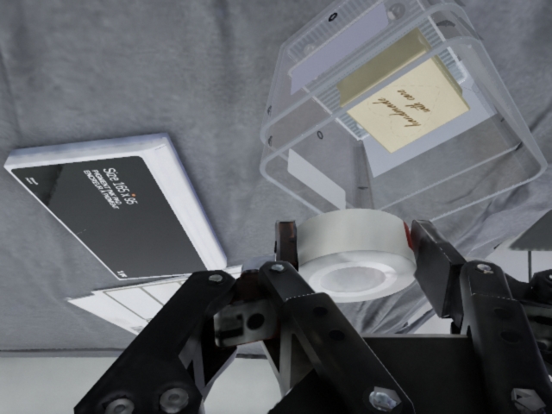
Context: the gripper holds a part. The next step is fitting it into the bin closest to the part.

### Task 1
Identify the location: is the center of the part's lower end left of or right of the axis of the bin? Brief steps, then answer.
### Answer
Leading end at (347, 240), bin at (404, 170)
Gap along the axis ≈ 27.8 mm
Pushed straight in, it lands at (340, 191)
Its miss has a component of 66.6 px left
Scale that way ≈ 2.18 px/mm
Offset = 66.6 / 2.18 = 30.6 mm
Answer: left
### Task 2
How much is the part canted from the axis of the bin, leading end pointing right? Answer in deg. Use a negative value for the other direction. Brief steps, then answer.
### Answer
Leading end at (347, 240)
10 mm back along its center line: (350, 260)
If it were straight, that would be at (350, 260)
The difference has a component of 0.4 px left
At about 2.33 px/mm, that's 0.4 / 2.33 = 0.2 mm
Its rear end leans asin(0.2 / 10) = 1° that way, so its leading end points right
Answer: 1
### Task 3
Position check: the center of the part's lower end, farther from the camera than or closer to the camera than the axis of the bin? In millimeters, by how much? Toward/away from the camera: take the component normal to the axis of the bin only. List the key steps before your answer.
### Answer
Leading end at (347, 240), bin at (404, 170)
Gap along the axis ≈ 27.8 mm
Pushed straight in, it lands at (340, 191)
Its miss has a component of 7.6 px farther from the camera
Scale that way ≈ 1.29 px/mm
Offset = 7.6 / 1.29 = 5.9 mm
Answer: farther, 5.9 mm
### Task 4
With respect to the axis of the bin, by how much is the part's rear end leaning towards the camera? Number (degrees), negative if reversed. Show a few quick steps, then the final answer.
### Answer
Leading end at (347, 240)
10 mm back along its center line: (350, 260)
If it were straight, that would be at (350, 260)
The difference has a component of 0.4 px farther from the camera
At about 1.1 px/mm, that's 0.4 / 1.1 = 0.4 mm
Its rear end leans asin(0.4 / 10) = 2° that way, so its leading end points closer to the camera
Answer: -2
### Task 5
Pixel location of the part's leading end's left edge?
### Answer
(290, 249)
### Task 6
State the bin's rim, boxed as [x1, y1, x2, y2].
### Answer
[257, 34, 545, 244]
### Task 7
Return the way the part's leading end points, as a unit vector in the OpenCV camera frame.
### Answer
[-0.01, -0.83, 0.55]
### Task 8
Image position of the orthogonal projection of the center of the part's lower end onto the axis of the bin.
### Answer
(417, 221)
